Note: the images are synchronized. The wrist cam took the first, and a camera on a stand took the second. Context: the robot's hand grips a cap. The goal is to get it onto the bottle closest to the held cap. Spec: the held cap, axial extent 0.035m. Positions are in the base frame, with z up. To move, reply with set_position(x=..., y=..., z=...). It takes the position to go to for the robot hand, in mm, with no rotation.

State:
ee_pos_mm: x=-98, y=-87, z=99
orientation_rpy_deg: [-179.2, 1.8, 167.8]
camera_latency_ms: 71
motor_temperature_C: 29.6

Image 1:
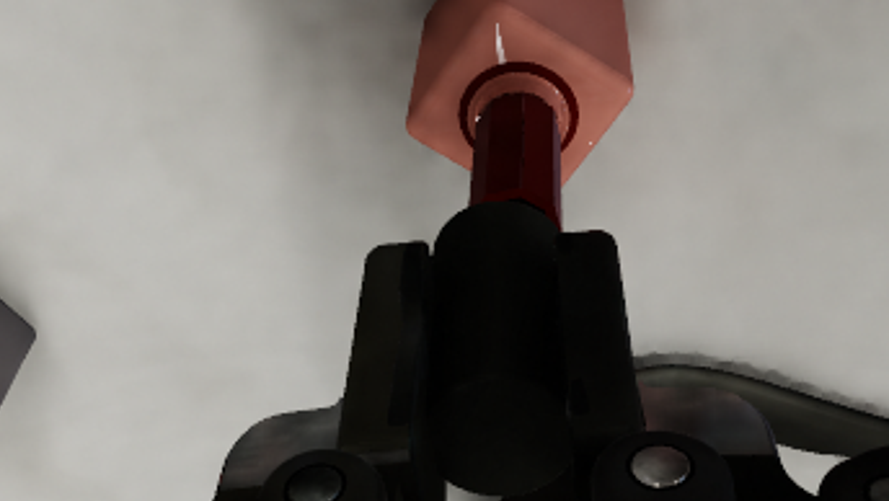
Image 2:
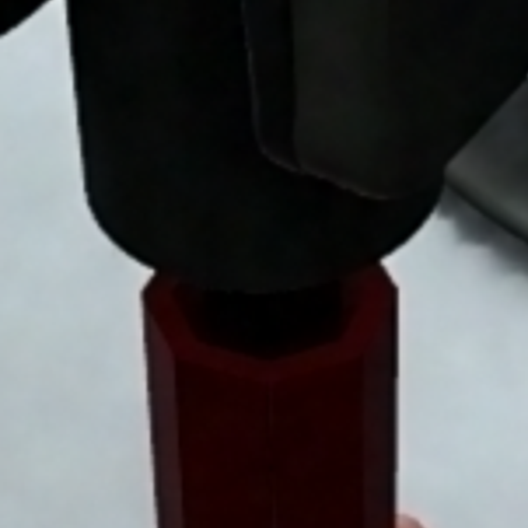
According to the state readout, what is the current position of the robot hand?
x=-98, y=-87, z=99
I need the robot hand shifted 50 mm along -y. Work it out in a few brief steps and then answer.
Now at x=-98, y=-87, z=99
Move by x=0, y=-50, z=0
x: -98 + 0 = -98
y: -87 - 50 = -137
z: 99 + 0 = 99
Answer: set_position(x=-98, y=-137, z=99)
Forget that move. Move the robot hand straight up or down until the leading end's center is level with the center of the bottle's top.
set_position(x=-98, y=-87, z=89)
